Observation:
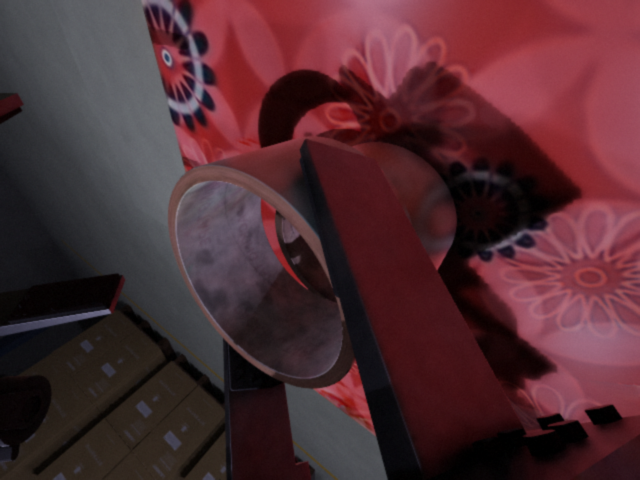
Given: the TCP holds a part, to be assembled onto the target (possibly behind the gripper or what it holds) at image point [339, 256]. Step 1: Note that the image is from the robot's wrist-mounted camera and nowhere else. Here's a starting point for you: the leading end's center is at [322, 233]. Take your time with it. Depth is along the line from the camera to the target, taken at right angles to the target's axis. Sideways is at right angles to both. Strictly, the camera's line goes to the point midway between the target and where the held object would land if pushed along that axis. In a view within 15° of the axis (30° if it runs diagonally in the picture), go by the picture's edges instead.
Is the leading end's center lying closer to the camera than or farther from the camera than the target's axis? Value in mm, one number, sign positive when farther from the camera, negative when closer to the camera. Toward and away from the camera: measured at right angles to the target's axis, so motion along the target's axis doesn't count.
-13
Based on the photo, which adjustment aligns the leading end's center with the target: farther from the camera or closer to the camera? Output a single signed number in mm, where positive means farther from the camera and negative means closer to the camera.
13
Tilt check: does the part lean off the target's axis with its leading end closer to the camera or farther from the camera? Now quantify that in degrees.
6° farther
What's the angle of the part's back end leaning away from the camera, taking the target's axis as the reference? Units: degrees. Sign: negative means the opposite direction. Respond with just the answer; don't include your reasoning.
-6
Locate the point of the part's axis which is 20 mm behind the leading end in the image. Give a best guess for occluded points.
[295, 253]
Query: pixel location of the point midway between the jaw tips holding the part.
[281, 245]
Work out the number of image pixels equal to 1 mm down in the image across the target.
2.0
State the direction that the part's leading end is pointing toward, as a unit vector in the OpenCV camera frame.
[0.56, -0.42, 0.72]
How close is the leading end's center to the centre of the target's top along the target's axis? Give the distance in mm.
9 mm
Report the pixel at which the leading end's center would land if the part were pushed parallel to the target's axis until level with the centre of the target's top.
[333, 224]
